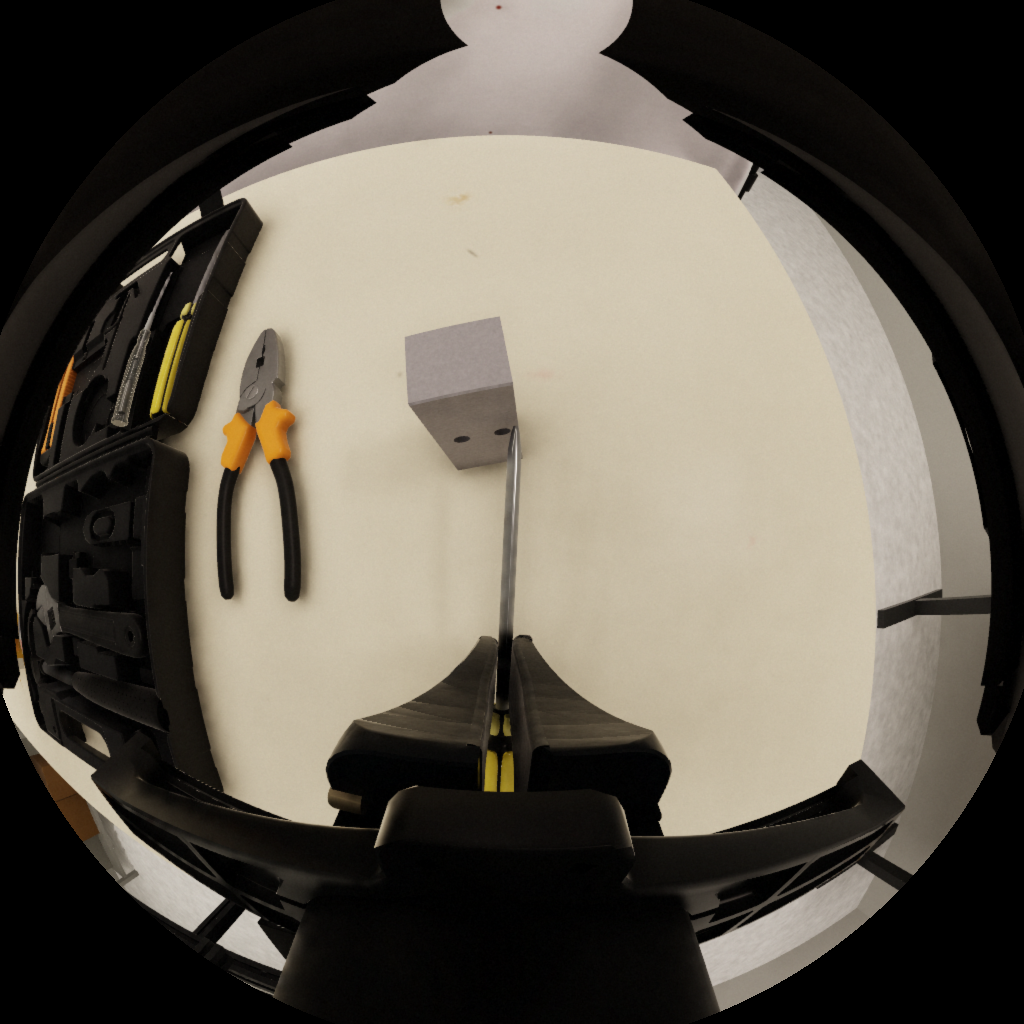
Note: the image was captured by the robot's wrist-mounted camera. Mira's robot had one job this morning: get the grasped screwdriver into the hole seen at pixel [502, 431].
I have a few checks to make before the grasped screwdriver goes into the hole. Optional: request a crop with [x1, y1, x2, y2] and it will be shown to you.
[450, 370, 610, 530]
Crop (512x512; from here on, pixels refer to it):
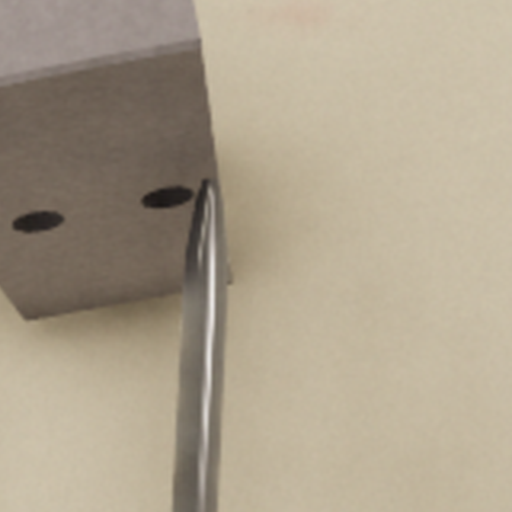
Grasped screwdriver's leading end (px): (210, 180)
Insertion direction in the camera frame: [-0.16, -0.97, 0.17]
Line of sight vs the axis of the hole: 68°
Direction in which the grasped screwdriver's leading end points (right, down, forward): [0.05, -1.00, 0.07]
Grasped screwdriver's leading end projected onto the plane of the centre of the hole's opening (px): (206, 158)
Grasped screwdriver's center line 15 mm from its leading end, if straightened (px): (235, 318)

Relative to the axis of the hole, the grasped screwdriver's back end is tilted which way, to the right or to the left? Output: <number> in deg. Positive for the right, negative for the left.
-12

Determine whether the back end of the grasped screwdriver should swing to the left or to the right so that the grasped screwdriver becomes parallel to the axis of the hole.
Right

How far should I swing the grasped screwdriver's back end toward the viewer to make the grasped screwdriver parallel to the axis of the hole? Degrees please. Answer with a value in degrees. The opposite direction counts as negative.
6

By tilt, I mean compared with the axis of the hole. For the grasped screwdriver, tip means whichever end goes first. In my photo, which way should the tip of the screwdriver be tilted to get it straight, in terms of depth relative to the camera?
Away from the camera

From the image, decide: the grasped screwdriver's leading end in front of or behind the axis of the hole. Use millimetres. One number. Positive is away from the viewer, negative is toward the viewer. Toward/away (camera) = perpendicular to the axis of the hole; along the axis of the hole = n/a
-8.8

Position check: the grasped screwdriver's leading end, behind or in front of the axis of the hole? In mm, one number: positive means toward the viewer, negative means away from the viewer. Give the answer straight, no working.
8.8
